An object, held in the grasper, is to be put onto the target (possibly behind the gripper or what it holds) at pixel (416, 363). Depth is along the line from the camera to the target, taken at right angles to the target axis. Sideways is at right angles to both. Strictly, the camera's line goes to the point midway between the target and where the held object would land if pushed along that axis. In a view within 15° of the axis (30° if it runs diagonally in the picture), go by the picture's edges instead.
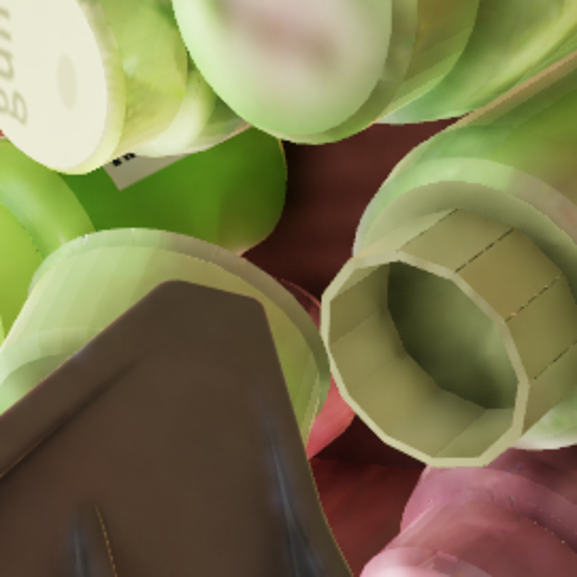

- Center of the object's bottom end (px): (173, 350)
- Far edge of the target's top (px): (347, 405)
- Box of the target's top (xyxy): [319, 250, 527, 468]
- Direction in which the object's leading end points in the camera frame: [0.32, -0.71, 0.63]
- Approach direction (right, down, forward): [0.71, -0.45, 0.55]
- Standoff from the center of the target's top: 26.1 mm
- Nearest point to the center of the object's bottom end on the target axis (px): (290, 463)
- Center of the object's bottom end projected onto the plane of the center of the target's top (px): (305, 265)

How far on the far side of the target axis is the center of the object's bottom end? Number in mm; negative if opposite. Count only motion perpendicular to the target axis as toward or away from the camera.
5.9

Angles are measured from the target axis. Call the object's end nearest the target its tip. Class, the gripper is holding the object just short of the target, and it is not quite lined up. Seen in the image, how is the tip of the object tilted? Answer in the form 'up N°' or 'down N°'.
up 26.3°

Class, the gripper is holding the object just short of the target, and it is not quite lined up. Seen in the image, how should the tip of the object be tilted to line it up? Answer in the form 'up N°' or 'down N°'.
down 26.3°

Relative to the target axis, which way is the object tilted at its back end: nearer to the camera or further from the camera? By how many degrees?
Nearer, 8.2°
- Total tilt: 27.5°
